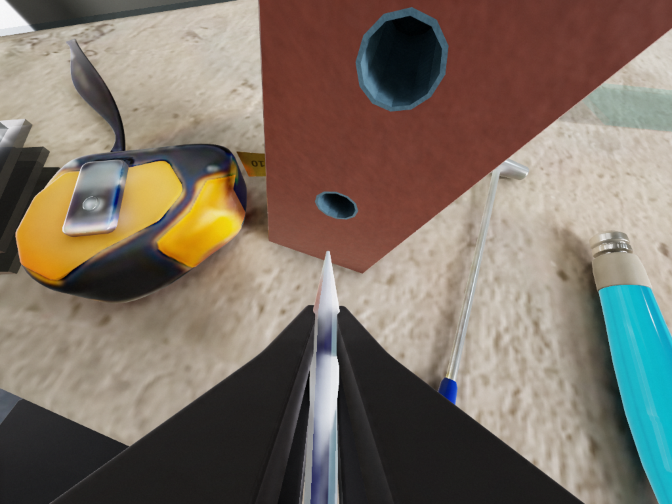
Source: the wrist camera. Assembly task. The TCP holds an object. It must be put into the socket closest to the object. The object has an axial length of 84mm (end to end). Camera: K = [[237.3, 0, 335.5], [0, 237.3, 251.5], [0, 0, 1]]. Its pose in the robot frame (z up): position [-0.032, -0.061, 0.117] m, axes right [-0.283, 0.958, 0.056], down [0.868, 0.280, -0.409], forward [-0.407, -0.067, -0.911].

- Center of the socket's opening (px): (336, 206)
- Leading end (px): (328, 251)
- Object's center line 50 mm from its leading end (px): (322, 450)
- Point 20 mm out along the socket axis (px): (318, 261)
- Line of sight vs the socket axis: 55°
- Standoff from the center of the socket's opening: 15.4 mm
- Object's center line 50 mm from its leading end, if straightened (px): (265, 452)
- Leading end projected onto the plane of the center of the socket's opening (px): (340, 210)
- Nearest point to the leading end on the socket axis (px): (322, 247)
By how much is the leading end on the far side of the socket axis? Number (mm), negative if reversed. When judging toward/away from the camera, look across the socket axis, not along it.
1.4
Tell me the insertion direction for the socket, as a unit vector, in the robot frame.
[-1.00, -0.02, 0.00]
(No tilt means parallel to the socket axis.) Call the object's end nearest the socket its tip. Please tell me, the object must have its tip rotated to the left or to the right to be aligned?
To the right.
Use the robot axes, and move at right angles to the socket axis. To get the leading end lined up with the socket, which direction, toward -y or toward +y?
-y
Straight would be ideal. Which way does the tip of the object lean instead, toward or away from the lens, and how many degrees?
Toward the lens, 5°
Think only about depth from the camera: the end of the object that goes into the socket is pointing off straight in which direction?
Toward the camera
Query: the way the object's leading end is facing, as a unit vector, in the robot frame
[-0.96, -0.27, 0.11]
